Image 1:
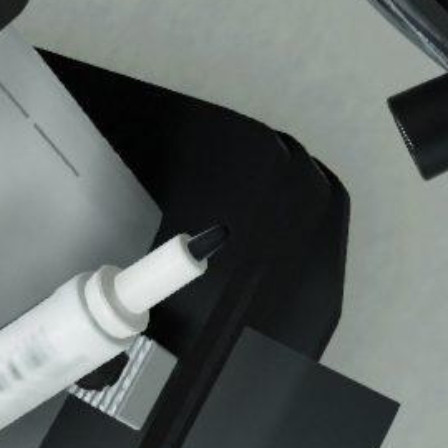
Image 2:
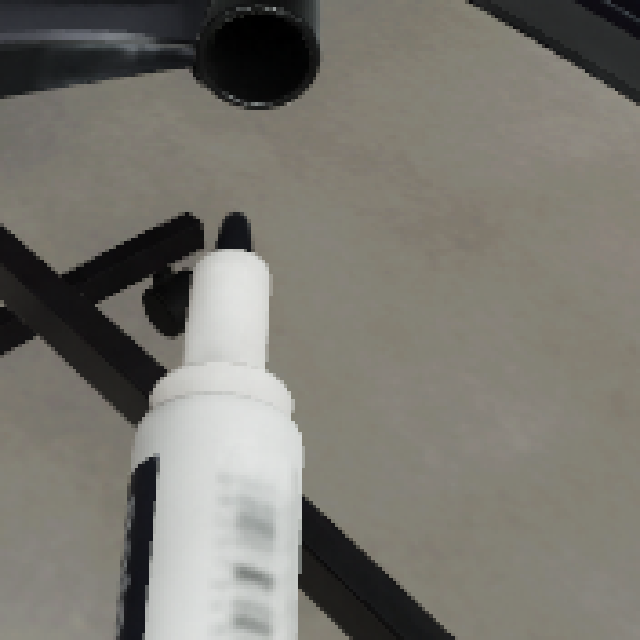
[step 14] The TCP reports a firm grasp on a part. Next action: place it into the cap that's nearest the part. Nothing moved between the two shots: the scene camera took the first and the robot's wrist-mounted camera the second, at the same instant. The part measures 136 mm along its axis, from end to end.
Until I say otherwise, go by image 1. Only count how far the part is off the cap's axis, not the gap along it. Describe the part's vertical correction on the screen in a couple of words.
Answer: Move it up
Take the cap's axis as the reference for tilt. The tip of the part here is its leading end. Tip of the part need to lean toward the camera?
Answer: No
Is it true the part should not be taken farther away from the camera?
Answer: Yes
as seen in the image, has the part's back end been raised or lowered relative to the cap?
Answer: it's been lowered.
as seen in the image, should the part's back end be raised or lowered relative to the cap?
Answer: it should be raised.
